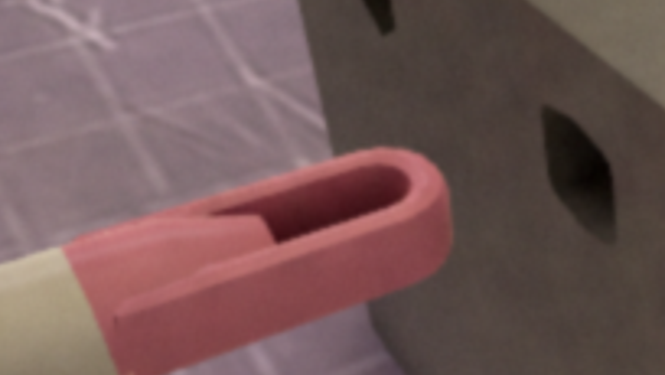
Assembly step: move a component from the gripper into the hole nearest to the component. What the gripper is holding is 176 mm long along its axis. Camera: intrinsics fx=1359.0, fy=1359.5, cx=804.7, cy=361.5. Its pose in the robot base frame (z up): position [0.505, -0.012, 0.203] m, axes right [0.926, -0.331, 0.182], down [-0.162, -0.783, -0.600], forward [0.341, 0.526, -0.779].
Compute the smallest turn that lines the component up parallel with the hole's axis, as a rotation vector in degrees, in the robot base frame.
[0, 0, 0]
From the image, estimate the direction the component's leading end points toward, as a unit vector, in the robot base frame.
[0.96, 0.27, 0.00]
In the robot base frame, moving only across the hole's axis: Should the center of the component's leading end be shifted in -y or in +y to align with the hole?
-y
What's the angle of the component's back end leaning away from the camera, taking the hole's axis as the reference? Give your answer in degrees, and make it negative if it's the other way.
0
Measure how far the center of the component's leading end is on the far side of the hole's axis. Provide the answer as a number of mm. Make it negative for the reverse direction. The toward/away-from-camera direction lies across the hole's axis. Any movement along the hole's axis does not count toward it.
-0.7
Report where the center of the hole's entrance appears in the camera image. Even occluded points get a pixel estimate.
(578, 175)
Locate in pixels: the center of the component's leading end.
(444, 198)
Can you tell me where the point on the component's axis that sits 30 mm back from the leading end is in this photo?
(125, 304)
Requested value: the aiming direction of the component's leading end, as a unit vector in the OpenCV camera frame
[0.80, -0.37, 0.47]
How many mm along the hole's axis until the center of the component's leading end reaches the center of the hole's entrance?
14.3 mm
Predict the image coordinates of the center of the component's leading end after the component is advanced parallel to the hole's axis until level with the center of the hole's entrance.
(574, 155)
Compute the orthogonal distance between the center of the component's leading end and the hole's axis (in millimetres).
2.2 mm
